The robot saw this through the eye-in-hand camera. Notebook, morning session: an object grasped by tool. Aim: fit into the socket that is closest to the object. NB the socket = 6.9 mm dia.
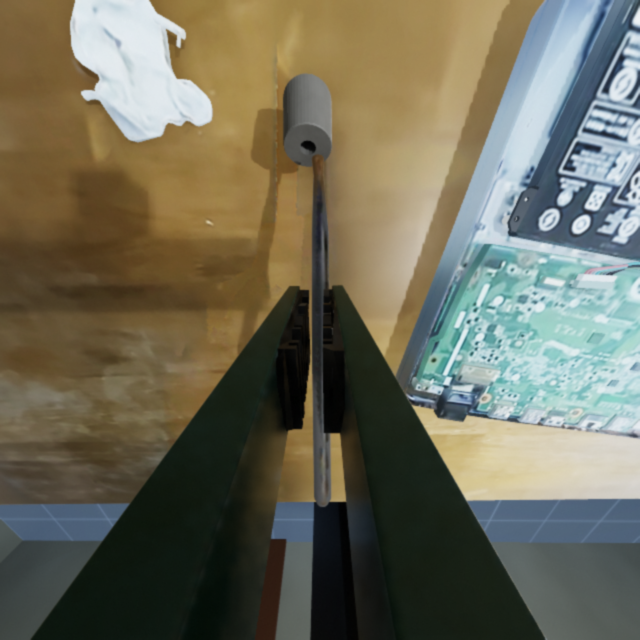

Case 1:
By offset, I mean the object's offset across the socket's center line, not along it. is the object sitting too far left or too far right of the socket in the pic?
too far right
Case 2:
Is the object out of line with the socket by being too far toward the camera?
Yes
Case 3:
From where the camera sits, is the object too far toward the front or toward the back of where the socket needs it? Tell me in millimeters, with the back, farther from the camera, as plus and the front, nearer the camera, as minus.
-2.5 mm
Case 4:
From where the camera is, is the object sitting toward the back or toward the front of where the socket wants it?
front
